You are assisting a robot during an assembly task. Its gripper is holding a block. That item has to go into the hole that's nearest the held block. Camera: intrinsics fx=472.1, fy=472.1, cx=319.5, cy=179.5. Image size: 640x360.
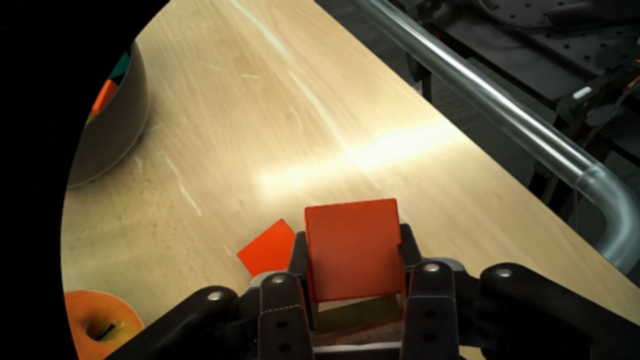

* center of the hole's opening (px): [351, 314]
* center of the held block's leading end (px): [356, 294]
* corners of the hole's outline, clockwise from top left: [311, 313], [395, 293], [399, 315], [300, 339]
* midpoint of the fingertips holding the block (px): [354, 250]
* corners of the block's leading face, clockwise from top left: [311, 295], [392, 286], [409, 293], [313, 303]
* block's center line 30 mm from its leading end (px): [347, 213]
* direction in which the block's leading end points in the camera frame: [0.11, 0.98, -0.14]
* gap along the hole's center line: 10.3 mm
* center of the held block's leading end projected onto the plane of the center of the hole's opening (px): [364, 321]
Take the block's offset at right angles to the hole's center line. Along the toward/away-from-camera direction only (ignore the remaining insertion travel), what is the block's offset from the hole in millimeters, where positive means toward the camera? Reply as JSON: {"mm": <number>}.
{"mm": 13.9}
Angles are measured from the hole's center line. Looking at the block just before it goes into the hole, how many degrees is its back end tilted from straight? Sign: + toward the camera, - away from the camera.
-7°
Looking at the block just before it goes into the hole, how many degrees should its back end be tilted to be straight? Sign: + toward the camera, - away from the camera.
+7°
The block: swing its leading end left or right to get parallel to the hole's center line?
right
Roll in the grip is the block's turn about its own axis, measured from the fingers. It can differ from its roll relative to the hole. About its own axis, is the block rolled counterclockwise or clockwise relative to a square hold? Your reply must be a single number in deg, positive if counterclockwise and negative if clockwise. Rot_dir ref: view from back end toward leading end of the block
8
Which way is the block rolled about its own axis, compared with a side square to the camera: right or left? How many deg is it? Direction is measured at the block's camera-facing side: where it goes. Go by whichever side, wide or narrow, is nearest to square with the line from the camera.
right, 6°
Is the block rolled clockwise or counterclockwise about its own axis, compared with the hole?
counterclockwise
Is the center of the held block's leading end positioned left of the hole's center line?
no
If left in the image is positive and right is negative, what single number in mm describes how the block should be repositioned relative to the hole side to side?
+4.0 mm
